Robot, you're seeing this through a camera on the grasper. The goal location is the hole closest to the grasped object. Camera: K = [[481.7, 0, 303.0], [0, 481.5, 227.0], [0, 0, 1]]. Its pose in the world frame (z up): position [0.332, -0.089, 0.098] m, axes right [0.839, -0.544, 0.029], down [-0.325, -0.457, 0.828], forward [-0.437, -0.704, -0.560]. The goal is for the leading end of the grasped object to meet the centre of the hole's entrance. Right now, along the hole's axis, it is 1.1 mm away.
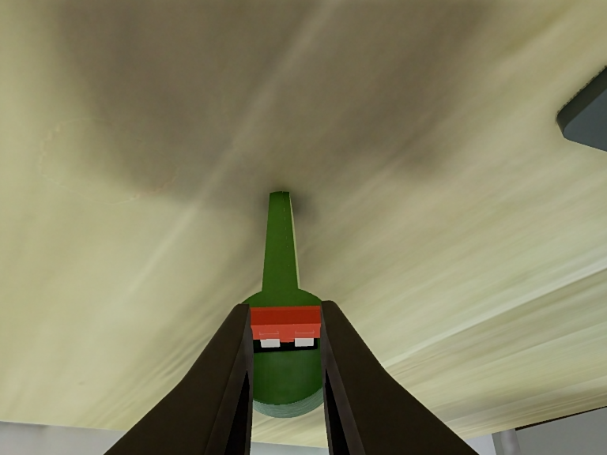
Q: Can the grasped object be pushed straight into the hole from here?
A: No. Tilt the grasped object's back end 5° to the left, pivoting on its leading end. Shift the grasped object 1.5 mm to the left and 2.3 mm further from the camera. Then guide it straight in.
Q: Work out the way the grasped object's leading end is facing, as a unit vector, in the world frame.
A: [-0.55, -0.84, 0.00]
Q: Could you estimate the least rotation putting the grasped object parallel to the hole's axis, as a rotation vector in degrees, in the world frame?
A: [0, 0, 5]
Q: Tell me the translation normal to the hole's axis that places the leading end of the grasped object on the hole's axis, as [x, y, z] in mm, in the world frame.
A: [-1.8, 1.0, -1.8]
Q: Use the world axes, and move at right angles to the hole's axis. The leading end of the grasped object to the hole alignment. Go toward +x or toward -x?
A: -x
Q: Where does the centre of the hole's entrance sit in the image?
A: (280, 340)
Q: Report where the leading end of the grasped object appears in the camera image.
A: (287, 345)
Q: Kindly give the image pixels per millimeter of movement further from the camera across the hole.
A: 3.6
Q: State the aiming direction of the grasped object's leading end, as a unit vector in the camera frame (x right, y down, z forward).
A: [-0.01, 0.56, 0.83]
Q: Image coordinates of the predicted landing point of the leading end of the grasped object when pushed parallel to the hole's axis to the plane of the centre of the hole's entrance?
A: (287, 347)
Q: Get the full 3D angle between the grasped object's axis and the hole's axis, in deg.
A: 5°
